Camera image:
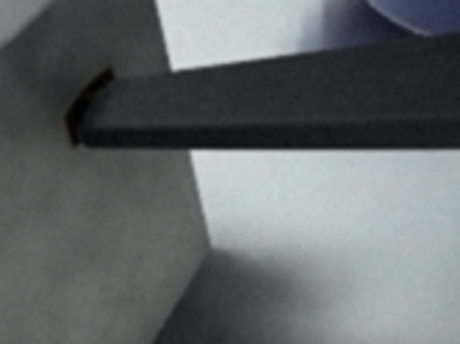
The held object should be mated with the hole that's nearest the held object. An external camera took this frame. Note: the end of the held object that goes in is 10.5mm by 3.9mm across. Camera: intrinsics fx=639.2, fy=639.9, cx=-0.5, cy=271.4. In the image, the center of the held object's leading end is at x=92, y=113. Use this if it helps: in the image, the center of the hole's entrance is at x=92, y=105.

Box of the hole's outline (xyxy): [65, 69, 117, 145]
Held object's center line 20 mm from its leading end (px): x=256, y=100
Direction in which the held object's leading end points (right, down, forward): [-0.71, -0.11, 0.69]
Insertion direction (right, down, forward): [-0.74, -0.16, 0.65]
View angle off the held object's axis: 54°
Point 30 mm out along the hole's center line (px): x=360, y=102
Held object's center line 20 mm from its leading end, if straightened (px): x=258, y=113
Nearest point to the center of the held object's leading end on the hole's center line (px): x=101, y=104
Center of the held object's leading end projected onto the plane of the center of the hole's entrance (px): x=82, y=113
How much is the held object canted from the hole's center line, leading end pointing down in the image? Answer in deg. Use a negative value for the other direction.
4
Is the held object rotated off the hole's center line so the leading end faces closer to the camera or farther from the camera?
Farther
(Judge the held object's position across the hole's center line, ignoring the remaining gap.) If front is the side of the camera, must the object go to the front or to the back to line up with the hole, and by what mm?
To the back, 2.0 mm.
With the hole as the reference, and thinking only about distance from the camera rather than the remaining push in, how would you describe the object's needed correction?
Further from the camera
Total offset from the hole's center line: 2.2 mm
